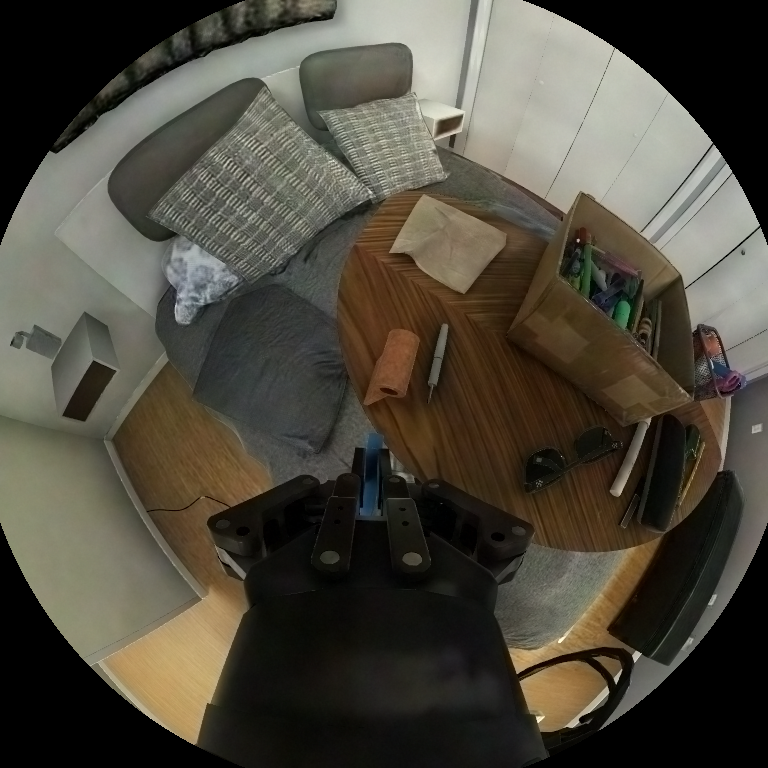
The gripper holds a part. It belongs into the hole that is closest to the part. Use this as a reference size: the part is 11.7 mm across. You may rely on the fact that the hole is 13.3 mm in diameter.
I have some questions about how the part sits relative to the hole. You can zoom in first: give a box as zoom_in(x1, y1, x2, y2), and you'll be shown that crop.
zoom_in(310, 380, 450, 520)
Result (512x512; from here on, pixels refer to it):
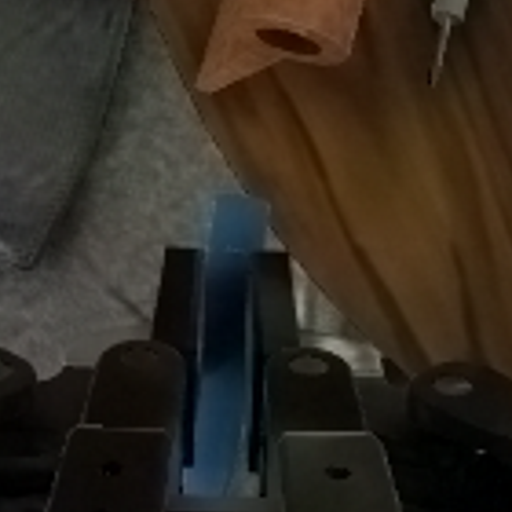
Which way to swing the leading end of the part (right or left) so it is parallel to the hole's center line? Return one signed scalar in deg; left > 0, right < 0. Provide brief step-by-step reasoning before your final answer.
Leading end at (241, 200)
50 mm back along its center line: (208, 471)
If it were straight, that would be at (165, 460)
The difference has a component of 43.5 px right
At about 5.63 px/mm, that's 43.5 / 5.63 = 7.7 mm
Its tail end leans asin(7.7 / 50) = 9° that way, so its leading end points left
Answer: -9
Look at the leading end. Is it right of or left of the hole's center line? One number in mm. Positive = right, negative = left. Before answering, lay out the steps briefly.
Leading end at (241, 200), hole at (288, 41)
Gap along the axis ≈ 31.9 mm
Pushed straight in, it lands at (288, 41)
Its miss has a component of 0.6 px left
Scale that way ≈ 5.21 px/mm
Offset = 0.6 / 5.21 = 0.1 mm
Answer: -0.1
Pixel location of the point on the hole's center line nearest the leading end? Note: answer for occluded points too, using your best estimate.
(242, 200)
